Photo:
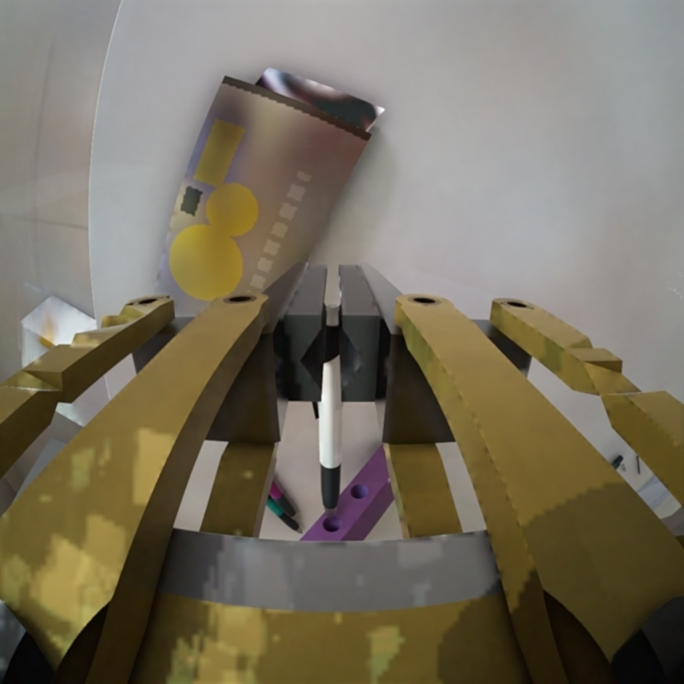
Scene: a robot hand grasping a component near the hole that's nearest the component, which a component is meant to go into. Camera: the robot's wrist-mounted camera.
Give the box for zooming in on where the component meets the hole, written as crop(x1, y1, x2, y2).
crop(270, 460, 370, 560)
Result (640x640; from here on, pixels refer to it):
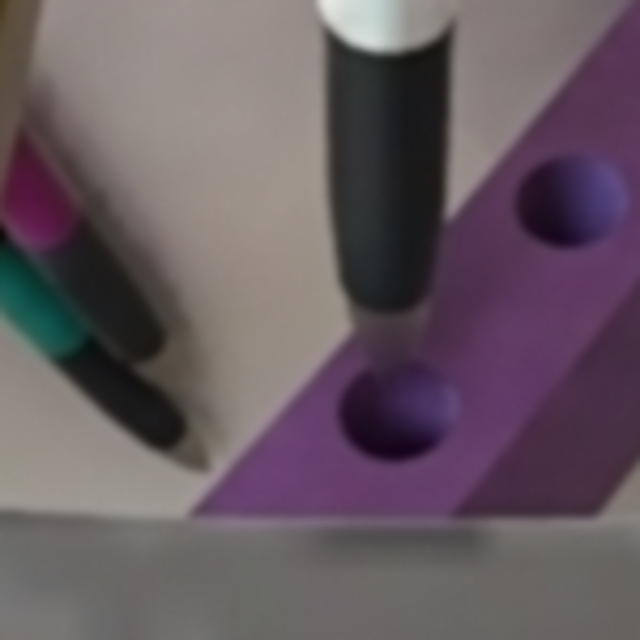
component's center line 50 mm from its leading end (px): (388, 42)
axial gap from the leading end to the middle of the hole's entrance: 7.0 mm
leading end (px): (386, 378)
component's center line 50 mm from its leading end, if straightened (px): (313, 96)
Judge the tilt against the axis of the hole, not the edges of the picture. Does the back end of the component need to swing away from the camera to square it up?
No
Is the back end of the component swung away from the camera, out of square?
Yes
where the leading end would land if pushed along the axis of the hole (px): (395, 409)
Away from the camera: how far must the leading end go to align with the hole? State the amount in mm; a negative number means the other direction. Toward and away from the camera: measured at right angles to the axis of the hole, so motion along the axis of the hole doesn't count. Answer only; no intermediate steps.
-0.1
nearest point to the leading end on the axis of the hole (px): (388, 379)
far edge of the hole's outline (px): (383, 360)
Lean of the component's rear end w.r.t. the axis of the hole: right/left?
right
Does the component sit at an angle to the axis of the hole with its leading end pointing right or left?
left
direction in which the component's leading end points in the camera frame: [-0.03, 0.89, 0.45]
